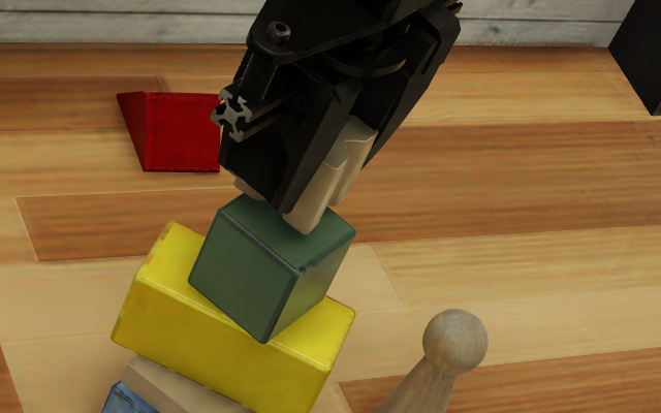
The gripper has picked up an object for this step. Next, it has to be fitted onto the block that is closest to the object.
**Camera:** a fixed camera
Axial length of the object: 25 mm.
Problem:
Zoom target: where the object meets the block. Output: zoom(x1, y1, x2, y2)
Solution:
zoom(180, 90, 420, 330)
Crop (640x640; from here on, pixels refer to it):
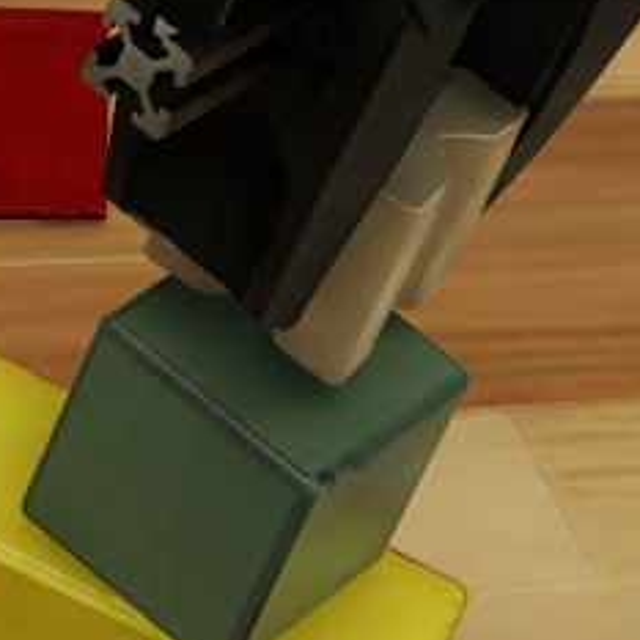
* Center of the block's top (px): (291, 343)
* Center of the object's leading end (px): (297, 267)
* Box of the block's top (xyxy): [96, 203, 479, 492]
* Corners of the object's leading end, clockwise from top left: (137, 253), (262, 150), (452, 281), (334, 390)
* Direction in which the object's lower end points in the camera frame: [-0.33, 0.70, 0.64]
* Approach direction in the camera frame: [-0.34, 0.69, 0.64]
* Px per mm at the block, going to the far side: 6.4
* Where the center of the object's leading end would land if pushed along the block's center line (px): (289, 284)
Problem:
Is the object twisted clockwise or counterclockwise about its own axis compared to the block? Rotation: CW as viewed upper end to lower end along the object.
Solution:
Counterclockwise
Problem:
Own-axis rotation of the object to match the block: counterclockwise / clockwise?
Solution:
Clockwise
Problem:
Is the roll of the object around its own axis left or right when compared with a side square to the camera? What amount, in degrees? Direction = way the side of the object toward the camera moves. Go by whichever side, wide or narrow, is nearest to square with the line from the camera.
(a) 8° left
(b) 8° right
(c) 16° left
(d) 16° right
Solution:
c
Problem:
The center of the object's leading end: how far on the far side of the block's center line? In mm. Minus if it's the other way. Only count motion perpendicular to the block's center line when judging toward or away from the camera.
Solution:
8.4
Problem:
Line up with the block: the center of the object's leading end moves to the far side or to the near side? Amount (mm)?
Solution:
Near side, 8.4 mm
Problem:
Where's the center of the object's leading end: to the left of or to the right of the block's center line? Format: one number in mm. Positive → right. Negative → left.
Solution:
-2.7
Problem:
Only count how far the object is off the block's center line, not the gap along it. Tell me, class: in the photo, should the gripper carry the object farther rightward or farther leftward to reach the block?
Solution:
It should carry it farther rightward.
